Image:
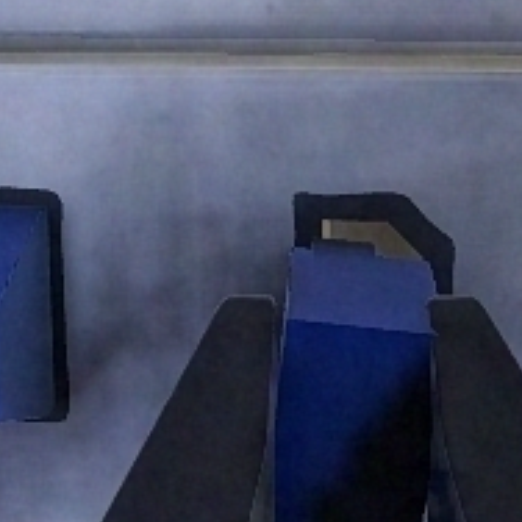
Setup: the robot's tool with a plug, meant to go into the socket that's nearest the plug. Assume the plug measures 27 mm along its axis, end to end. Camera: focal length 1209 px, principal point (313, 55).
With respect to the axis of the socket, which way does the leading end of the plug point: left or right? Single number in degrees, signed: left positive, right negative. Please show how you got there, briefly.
Leading end at (344, 323)
20 mm back along its center line: (348, 418)
If it were straight, that would be at (330, 412)
The difference has a component of 19.0 px right
At about 12.47 px/mm, that's 19.0 / 12.47 = 1.5 mm
Its rear end leans asin(1.5 / 20) = 4° that way, so its leading end points left
Answer: 4

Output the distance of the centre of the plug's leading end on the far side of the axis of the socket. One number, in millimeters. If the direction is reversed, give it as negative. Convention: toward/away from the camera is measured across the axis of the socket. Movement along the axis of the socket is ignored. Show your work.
Leading end at (344, 323), socket at (369, 313)
Gap along the axis ≈ 2.8 mm
Pushed straight in, it lands at (345, 313)
Its miss has a component of 2.8 px farther from the camera
Scale that way ≈ 9.69 px/mm
Offset = 2.8 / 9.69 = 0.3 mm
Answer: 0.3

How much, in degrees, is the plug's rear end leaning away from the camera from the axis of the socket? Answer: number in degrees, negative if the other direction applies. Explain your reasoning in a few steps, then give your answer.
Leading end at (344, 323)
20 mm back along its center line: (348, 418)
If it were straight, that would be at (330, 412)
The difference has a component of 3.6 px farther from the camera
At about 11.77 px/mm, that's 3.6 / 11.77 = 0.3 mm
Its rear end leans asin(0.3 / 20) = 1° that way, so its leading end points closer to the camera
Answer: 1
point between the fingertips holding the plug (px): (334, 334)
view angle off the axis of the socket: 20 degrees
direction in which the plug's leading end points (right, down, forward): [0.01, -0.16, 0.99]
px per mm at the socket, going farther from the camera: 9.7
